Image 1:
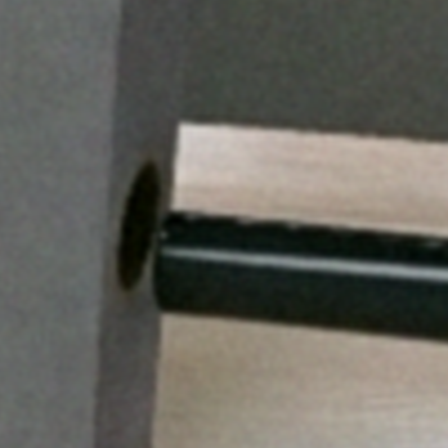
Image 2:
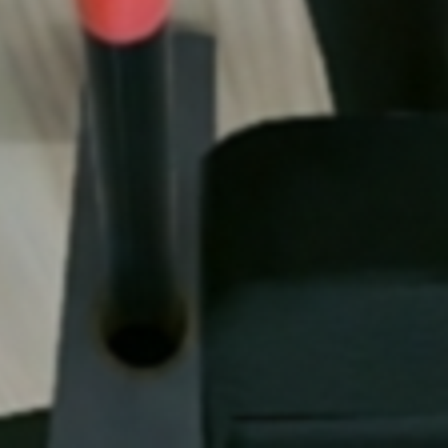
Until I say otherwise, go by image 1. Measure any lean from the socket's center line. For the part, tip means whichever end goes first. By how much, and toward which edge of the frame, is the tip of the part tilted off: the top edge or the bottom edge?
5.4° toward the bottom edge
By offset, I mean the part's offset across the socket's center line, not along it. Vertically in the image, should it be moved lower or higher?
Higher
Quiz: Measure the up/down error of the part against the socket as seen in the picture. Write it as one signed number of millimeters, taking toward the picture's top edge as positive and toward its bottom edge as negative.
-3 mm
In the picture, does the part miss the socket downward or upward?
It misses downward in the picture.
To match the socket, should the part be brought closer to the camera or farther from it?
Closer
